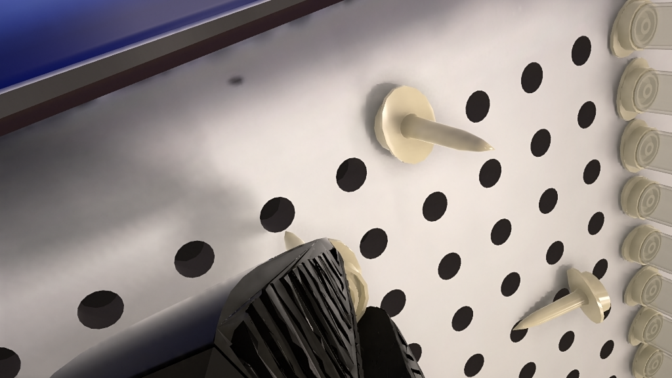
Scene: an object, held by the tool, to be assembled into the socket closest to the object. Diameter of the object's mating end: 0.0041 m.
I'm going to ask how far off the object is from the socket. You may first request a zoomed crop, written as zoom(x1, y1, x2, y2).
zoom(220, 170, 320, 270)
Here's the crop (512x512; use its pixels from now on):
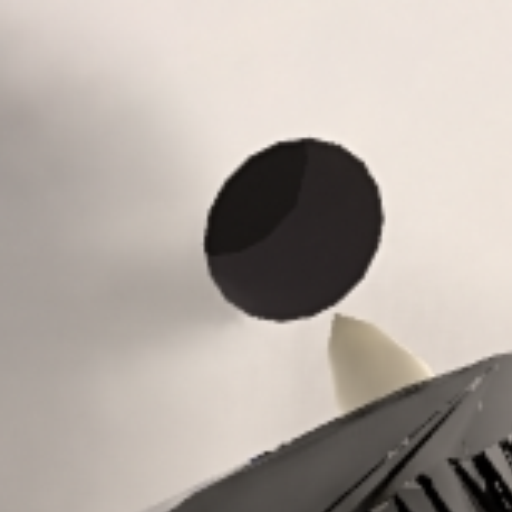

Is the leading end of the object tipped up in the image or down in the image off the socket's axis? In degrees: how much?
Up, 1°

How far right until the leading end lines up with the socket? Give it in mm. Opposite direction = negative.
-0.5

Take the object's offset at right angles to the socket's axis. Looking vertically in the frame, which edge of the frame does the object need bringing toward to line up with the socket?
The top edge

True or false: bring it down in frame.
False

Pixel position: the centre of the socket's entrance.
x=295, y=230

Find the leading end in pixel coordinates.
x=334, y=312

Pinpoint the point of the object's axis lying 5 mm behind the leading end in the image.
x=357, y=350

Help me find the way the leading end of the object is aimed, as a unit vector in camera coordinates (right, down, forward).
[-0.32, -0.31, 0.90]

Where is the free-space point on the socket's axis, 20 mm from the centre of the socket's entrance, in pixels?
x=455, y=365

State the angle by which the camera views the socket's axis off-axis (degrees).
29°

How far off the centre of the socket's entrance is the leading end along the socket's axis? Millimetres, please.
3.8 mm

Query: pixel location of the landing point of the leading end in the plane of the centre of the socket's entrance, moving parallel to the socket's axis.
x=306, y=288
